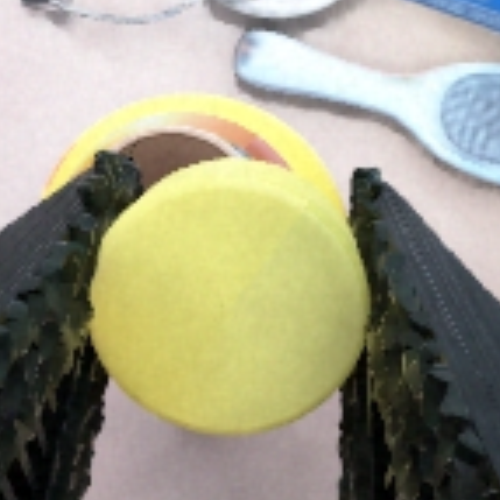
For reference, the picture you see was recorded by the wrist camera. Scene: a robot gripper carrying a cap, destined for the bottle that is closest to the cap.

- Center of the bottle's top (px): (169, 211)
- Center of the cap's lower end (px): (235, 277)
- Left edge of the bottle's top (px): (81, 207)
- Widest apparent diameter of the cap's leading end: 248 px
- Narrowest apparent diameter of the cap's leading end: 229 px
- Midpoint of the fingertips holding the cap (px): (242, 204)
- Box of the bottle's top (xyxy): [83, 128, 258, 296]
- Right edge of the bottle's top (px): (260, 212)
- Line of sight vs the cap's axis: 13.9 degrees
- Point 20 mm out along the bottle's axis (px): (156, 190)
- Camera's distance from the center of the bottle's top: 10.9 cm
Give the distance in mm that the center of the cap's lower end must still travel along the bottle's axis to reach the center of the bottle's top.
Hard to tell from nearly end-on: about 2 to 14 mm. A side view would help.
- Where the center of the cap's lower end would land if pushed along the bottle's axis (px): (235, 280)
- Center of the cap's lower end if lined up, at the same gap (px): (162, 200)
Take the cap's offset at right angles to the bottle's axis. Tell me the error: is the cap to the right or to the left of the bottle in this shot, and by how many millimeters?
To the right, 9.2 millimeters
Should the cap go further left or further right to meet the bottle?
left
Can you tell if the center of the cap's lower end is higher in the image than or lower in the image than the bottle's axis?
Lower
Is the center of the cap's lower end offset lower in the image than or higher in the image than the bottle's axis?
Lower
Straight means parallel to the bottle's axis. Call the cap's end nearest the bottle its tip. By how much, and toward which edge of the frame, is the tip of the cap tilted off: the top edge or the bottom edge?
15.4° toward the top edge
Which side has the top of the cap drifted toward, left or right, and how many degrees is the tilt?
Left, 4.0°
